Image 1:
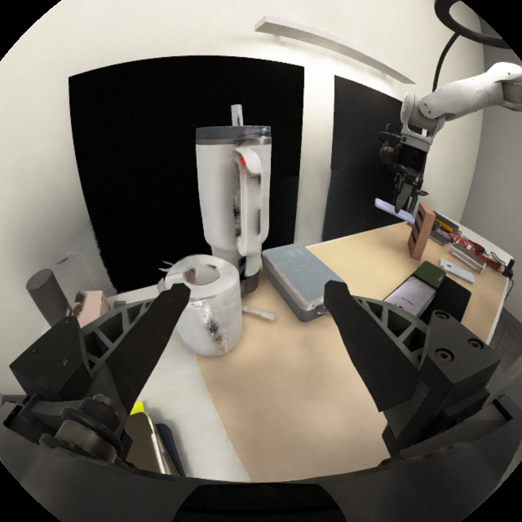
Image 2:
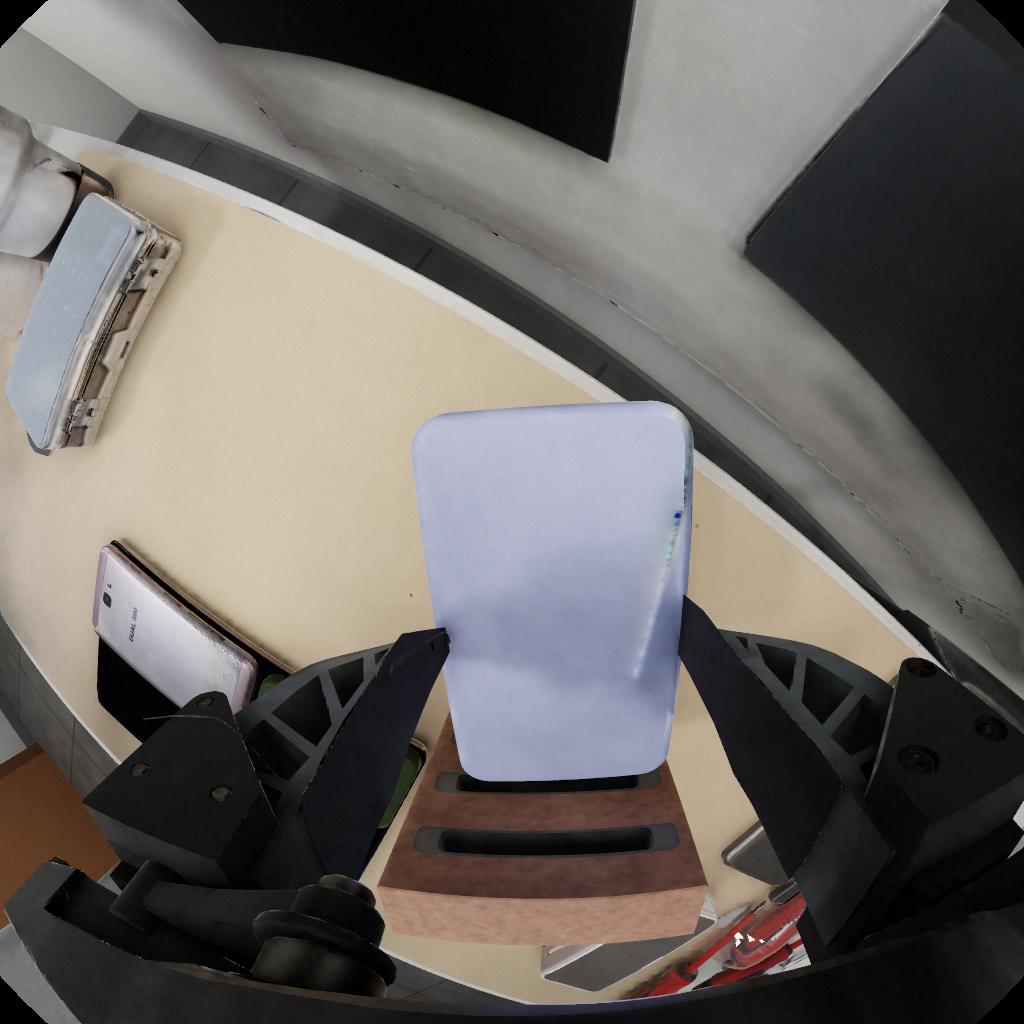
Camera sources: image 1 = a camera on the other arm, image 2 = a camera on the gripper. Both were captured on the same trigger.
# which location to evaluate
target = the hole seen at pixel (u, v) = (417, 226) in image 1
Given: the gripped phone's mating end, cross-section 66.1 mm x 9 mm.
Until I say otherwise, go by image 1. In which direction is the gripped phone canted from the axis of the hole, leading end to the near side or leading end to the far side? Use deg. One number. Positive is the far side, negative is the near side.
3
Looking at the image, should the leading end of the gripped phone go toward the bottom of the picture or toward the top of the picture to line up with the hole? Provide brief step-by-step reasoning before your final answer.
Leading end at [413, 219], hole at [417, 226]
Gap along the axis ≈ 14.9 mm
Pushed straight in, it lands at [418, 221]
Its miss has a component of 5.3 px toward the top of the picture
Scale that way ≈ 0.38 px/mm
Offset = 5.3 / 0.38 = 13.9 mm
Final answer: Down
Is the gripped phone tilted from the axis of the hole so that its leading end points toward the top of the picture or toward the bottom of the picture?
Down
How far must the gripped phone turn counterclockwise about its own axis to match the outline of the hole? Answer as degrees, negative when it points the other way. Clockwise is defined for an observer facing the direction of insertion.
-1
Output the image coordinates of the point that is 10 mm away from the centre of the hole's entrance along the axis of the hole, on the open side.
[413, 225]
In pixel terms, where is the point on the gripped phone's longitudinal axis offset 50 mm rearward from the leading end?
[396, 211]
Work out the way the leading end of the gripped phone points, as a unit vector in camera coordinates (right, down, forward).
[0.88, 0.40, -0.27]
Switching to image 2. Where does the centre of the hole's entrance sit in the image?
[547, 783]
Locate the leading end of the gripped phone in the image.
[564, 773]
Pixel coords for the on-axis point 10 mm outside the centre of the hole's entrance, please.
[546, 762]
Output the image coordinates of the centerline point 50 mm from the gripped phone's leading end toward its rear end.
[561, 649]
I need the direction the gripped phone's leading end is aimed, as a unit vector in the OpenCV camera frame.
[0.07, 0.96, 0.28]
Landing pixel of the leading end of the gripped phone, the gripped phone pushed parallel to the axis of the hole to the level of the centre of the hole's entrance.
[564, 805]
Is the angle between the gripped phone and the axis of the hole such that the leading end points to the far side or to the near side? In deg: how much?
Far side, 10 degrees
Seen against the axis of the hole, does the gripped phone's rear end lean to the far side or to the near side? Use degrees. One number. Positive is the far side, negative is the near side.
-10
